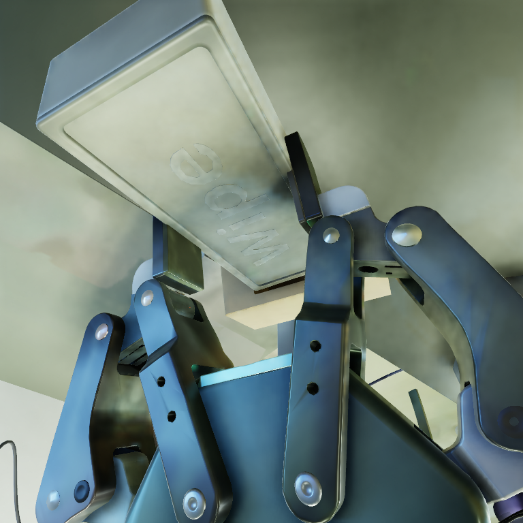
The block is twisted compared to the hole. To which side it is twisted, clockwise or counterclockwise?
Counterclockwise
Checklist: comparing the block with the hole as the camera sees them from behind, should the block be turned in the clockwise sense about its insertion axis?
Yes
